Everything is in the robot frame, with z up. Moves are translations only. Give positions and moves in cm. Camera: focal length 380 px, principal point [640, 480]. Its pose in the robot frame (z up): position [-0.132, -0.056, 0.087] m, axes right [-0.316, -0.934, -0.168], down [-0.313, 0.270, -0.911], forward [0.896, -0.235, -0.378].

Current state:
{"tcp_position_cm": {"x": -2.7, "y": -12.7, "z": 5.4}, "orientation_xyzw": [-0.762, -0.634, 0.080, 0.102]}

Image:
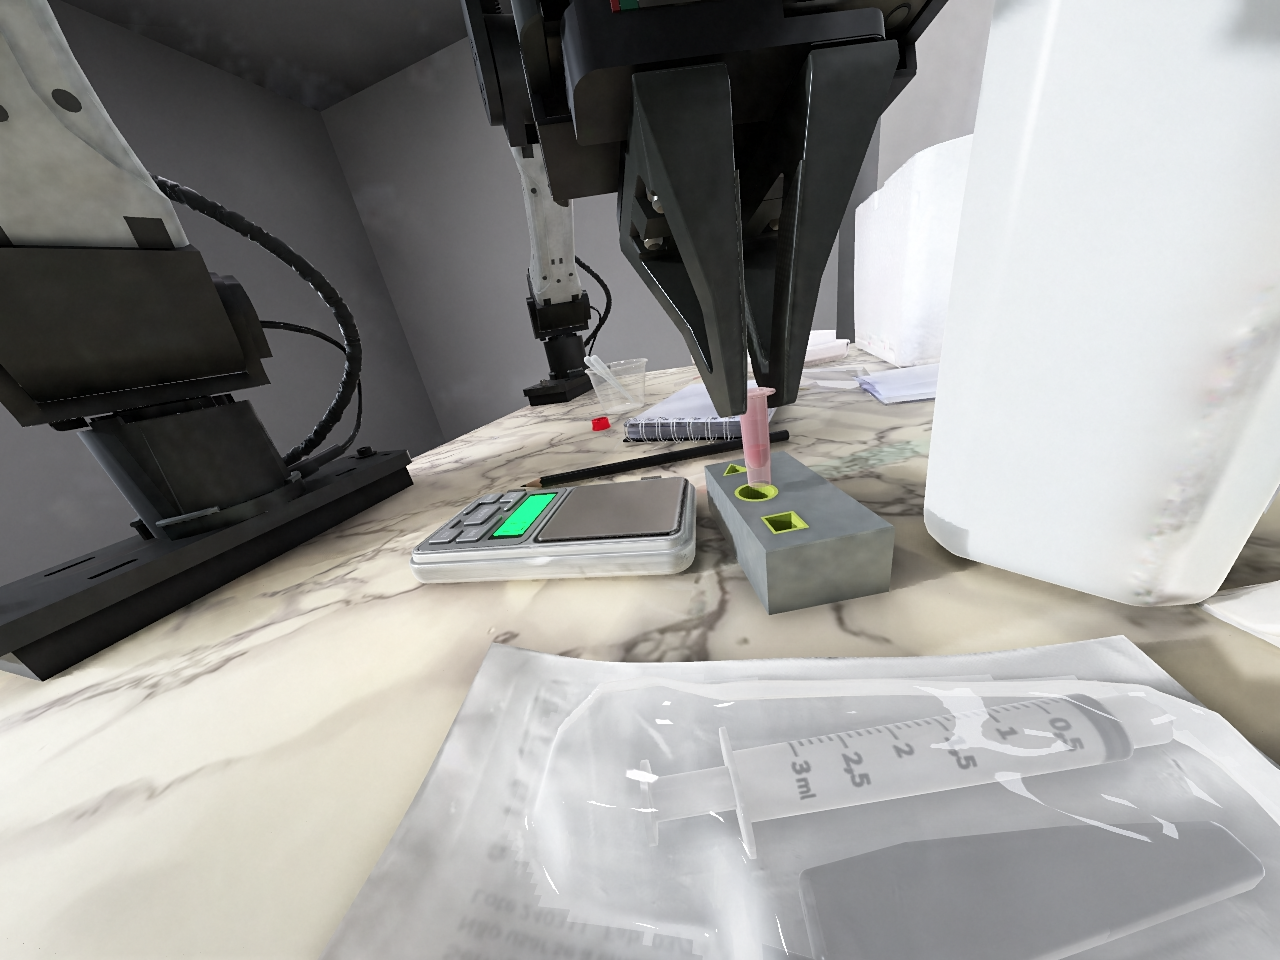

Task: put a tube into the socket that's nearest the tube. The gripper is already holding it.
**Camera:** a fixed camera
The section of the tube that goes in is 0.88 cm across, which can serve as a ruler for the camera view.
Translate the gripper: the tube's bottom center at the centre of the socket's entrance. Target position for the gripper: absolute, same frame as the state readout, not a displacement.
{"x": -2.4, "y": -12.7, "z": 4.9}
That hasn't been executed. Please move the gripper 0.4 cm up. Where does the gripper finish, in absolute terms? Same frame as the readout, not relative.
{"x": -2.7, "y": -12.7, "z": 5.8}
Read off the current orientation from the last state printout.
[-0.762, -0.634, 0.080, 0.102]
